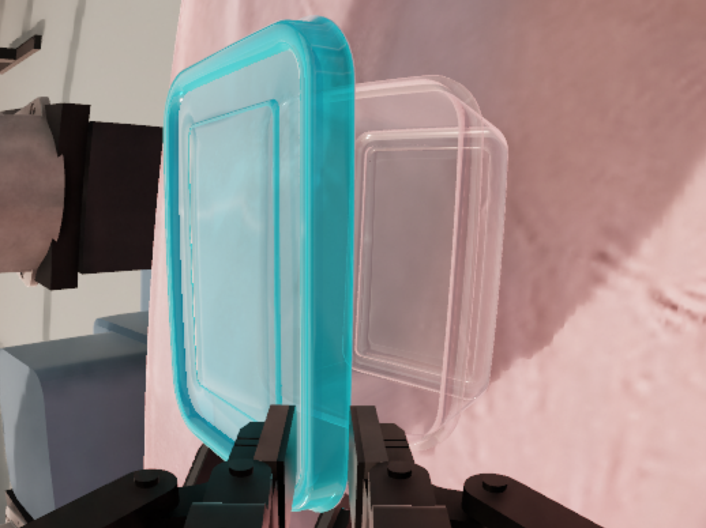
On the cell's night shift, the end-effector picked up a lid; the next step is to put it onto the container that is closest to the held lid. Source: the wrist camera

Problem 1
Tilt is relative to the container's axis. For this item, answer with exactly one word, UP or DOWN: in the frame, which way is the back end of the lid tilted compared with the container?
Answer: DOWN

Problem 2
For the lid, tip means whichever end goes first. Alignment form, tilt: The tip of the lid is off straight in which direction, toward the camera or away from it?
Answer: The tip is off straight by 13° toward the camera.
